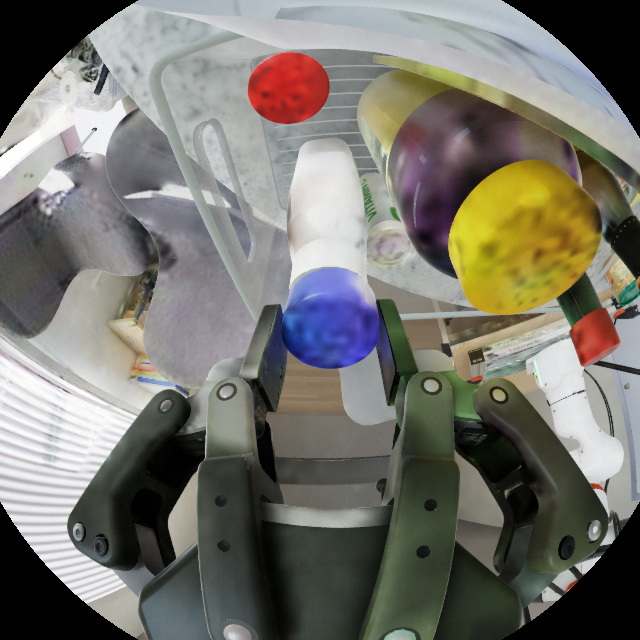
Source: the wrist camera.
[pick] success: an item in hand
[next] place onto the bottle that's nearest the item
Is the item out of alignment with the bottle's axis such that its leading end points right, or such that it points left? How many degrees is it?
right, 1.8°

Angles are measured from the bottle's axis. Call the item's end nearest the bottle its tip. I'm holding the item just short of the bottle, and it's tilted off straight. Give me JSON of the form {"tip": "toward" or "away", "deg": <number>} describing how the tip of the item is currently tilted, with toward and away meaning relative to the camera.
{"tip": "away", "deg": 18.2}

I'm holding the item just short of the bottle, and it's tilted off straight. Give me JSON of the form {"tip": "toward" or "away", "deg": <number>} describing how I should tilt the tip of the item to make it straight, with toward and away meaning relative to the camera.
{"tip": "toward", "deg": 18.2}
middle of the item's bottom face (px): (331, 309)
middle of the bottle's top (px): (329, 295)
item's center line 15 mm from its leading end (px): (330, 333)
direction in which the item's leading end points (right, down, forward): [0.05, -0.64, 0.77]
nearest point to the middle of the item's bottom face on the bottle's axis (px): (329, 308)
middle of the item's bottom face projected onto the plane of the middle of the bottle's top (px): (330, 296)
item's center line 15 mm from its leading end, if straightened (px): (332, 340)
